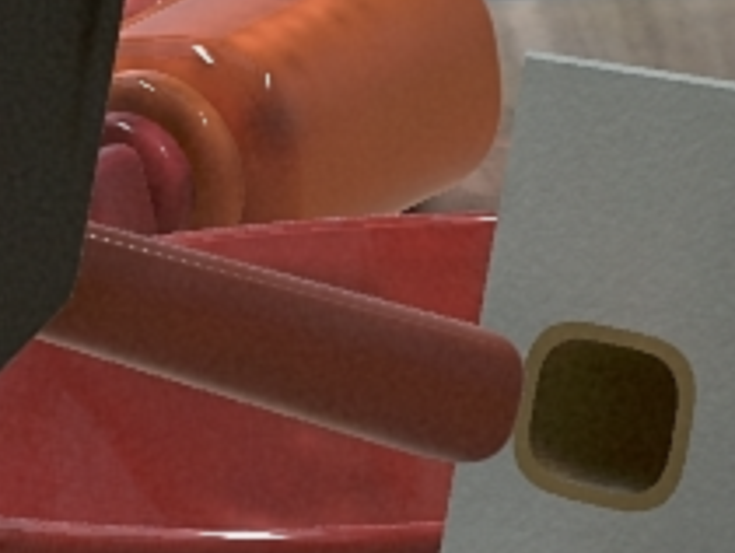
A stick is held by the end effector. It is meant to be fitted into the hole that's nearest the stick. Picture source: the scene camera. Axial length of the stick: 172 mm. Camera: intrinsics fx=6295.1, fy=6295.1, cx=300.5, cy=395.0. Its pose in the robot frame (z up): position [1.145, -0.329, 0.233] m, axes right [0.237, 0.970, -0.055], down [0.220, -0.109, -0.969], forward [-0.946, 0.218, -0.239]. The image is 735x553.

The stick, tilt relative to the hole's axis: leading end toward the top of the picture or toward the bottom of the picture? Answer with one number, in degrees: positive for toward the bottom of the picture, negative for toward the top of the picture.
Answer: +6

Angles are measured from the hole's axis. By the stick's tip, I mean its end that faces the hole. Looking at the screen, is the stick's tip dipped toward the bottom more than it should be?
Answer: Yes

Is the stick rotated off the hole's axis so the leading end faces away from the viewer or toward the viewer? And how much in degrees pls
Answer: 1° away

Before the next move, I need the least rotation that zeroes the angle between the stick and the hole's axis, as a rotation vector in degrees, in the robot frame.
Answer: [5, 2, -1]

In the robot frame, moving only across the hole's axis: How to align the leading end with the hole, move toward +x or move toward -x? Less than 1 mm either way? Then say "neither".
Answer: +x

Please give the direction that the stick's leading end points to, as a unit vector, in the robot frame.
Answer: [-0.39, 0.83, -0.38]

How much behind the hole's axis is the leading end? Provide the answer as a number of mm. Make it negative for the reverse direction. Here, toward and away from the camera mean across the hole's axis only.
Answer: +1.6

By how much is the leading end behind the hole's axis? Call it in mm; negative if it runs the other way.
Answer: +1.6

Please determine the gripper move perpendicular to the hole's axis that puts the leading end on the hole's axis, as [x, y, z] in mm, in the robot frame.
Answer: [1.4, 0.6, 0.0]
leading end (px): (470, 397)
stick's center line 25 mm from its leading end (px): (278, 345)
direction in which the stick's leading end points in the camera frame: [0.74, 0.20, 0.65]
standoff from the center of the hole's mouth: 15.9 mm
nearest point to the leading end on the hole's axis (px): (480, 399)
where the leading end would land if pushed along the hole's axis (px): (592, 413)
